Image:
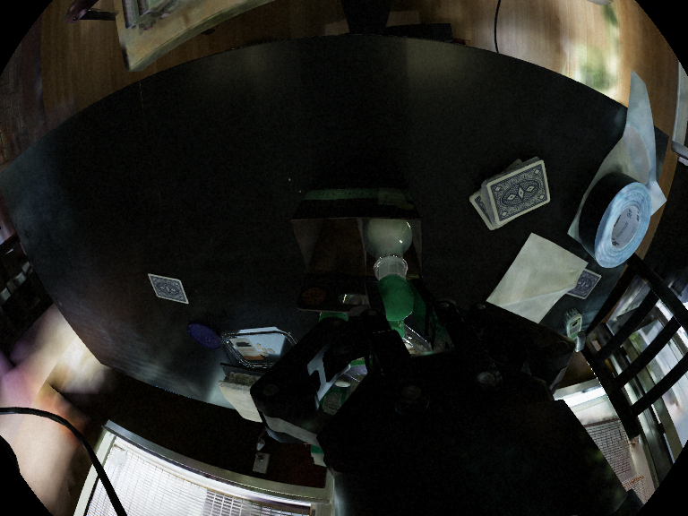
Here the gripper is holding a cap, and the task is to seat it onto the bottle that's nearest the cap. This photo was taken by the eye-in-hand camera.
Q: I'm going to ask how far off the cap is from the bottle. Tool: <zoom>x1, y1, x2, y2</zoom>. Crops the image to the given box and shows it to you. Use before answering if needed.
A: <zoom>340, 230, 440, 330</zoom>
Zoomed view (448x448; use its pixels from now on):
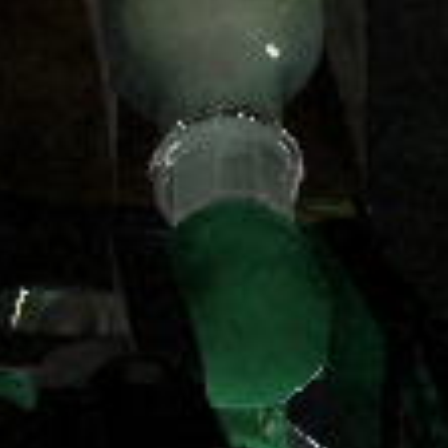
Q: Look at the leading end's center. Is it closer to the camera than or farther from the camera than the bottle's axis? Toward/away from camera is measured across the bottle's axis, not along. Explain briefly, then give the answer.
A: Leading end at (230, 272), bottle at (232, 238)
Gap along the axis ≈ 12.6 mm
Pushed straight on, it lands at (225, 220)
Its miss has a component of 19.0 px closer to the camera
Scale that way ≈ 4.8 px/mm
Offset = 19.0 / 4.8 = 4.0 mm
=> Closer
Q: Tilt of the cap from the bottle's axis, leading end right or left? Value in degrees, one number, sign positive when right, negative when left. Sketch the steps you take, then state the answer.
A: Leading end at (230, 272)
10 mm back along its center line: (242, 309)
If it were straight, that would be at (234, 318)
The difference has a component of 8.8 px right
At about 6.9 px/mm, that's 8.8 / 6.9 = 1.3 mm
Its rear end leans asin(1.3 / 10) = 7° that way, so its leading end points left
=> -7
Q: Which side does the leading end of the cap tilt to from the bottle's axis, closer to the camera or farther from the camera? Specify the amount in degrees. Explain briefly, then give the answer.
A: If it were straight, the cap would be seen about 42° from end-on
It's seen about 35° from end-on
Its rear end leans 42 - 35 = 7° closer to the camera, so its leading end points farther from the camera
=> 7° farther
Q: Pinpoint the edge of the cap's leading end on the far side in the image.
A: (237, 337)
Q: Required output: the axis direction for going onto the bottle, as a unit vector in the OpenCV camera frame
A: [0.08, -0.57, 0.82]
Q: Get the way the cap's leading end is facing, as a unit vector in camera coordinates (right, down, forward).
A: [-0.03, -0.43, 0.90]
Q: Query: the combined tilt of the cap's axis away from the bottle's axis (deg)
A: 11
